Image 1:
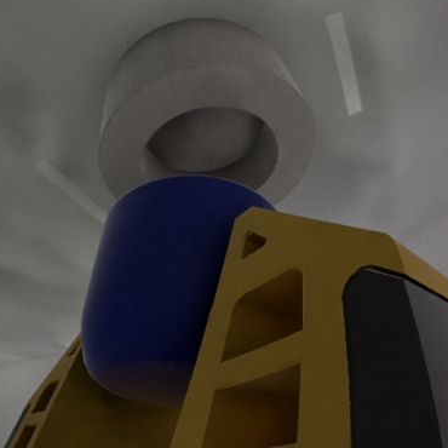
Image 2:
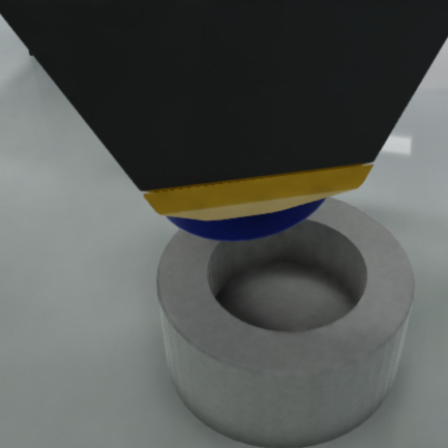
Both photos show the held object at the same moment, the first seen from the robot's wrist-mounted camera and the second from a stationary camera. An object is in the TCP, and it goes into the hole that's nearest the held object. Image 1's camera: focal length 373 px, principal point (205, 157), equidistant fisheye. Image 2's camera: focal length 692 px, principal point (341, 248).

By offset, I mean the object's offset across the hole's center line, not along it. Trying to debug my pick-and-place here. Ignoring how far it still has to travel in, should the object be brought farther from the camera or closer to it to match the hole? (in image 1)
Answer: Farther

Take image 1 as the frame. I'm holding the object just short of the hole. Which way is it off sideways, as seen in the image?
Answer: Left.

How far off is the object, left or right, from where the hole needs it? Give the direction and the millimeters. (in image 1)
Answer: 8 mm left

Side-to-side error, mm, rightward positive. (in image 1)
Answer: -8 mm

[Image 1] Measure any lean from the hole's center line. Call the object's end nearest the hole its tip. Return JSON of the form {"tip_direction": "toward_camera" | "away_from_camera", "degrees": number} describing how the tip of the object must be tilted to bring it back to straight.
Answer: {"tip_direction": "toward_camera", "degrees": 6}

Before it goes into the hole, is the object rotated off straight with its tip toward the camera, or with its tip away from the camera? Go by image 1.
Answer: It's rotated with its tip away from the camera.

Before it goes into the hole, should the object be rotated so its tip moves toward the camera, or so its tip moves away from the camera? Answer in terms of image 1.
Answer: It should be rotated so its tip moves toward the camera.

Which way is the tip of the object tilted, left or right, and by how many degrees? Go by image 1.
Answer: Right, 7 degrees

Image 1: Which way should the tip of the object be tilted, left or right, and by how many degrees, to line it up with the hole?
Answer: Left, 7 degrees
